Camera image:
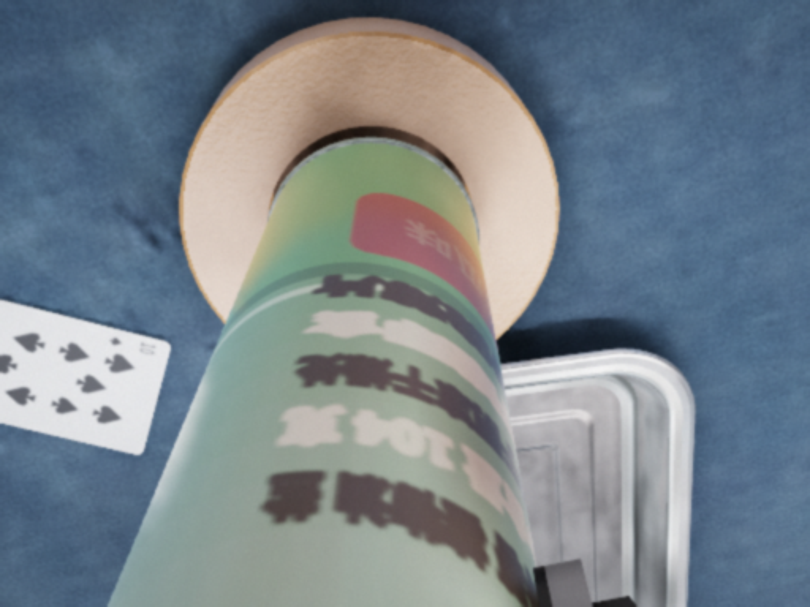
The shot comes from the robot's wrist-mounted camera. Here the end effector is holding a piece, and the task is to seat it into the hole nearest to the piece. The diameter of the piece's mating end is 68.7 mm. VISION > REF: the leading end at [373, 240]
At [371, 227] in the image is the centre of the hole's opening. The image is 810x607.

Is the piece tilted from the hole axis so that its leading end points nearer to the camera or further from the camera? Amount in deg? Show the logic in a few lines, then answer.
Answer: If it were straight, the piece would be seen about 23° from end-on
It's seen about 23° from end-on
Its rear end leans 23 - 23 = 0°
Final answer: 0 degrees
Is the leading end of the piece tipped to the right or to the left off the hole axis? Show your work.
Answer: Leading end at [373, 240]
50 mm back along its center line: [365, 310]
If it were straight, that would be at [376, 312]
The difference has a component of 11.1 px to the left
At about 3.67 px/mm, that's 11.1 / 3.67 = 3.0 mm
Its rear end leans asin(3.0 / 50) = 3° that way, so its leading end points to the right
Final answer: right
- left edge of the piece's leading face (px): [267, 243]
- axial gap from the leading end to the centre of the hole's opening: 13.7 mm
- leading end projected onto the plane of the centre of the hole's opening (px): [372, 224]
